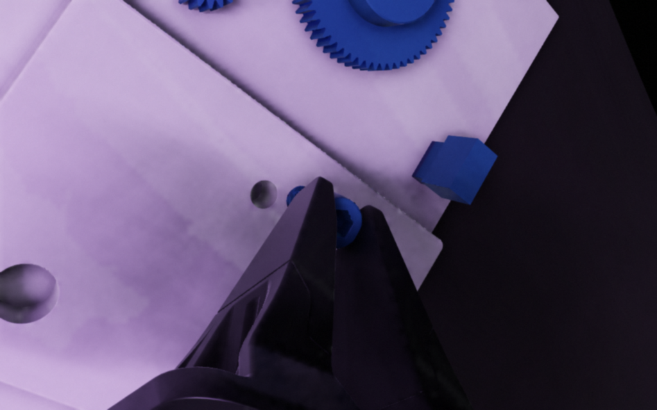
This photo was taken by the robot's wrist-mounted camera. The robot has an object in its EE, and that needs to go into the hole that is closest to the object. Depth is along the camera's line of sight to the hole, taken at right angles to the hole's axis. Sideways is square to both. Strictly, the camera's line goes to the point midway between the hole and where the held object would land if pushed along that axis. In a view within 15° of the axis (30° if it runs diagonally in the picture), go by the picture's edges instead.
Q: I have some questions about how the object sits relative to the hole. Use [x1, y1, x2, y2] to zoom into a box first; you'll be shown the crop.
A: [230, 140, 330, 240]
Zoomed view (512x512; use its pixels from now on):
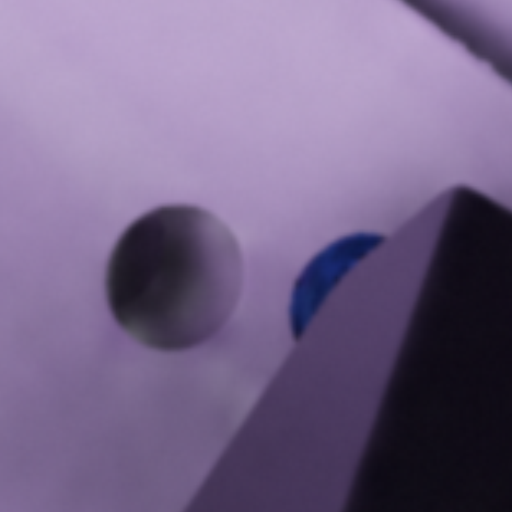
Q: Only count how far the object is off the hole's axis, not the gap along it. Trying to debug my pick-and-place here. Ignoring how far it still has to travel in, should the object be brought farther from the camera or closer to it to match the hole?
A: Closer
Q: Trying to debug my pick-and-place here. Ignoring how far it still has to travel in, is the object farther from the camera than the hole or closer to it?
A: Farther
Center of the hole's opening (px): [177, 278]
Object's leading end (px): [357, 303]
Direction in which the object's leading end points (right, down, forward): [-0.38, -0.20, 0.90]
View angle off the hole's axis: 23.2 degrees
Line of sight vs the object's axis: 22.8 degrees
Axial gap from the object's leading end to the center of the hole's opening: 2.2 cm
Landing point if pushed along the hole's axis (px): [208, 244]
